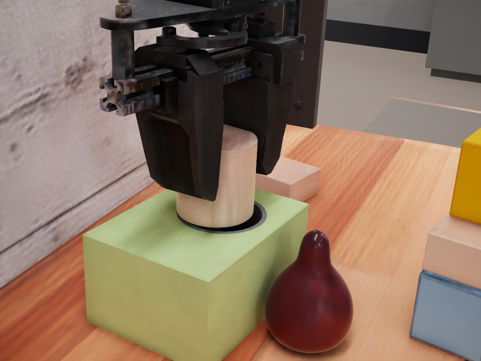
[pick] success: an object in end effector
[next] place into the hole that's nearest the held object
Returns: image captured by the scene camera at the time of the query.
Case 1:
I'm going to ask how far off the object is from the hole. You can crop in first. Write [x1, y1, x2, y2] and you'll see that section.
[150, 140, 300, 290]
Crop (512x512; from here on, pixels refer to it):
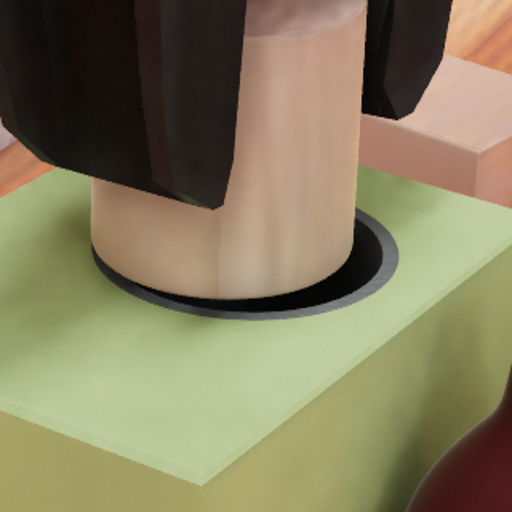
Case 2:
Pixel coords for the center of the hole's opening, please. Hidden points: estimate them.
x=245, y=247
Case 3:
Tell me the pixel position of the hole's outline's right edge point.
x=383, y=252
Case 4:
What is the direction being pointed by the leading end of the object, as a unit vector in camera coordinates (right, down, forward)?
[-0.05, 0.92, 0.40]
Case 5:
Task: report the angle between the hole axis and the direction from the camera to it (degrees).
64°
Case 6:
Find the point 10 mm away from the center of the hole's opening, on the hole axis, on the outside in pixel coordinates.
x=248, y=166
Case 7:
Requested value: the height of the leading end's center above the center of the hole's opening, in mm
0.9 mm
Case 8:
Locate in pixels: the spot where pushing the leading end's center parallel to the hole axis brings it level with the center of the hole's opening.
x=221, y=248
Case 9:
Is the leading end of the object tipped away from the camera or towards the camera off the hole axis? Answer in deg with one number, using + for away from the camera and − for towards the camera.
0
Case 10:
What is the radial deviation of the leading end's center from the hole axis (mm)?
2.7 mm
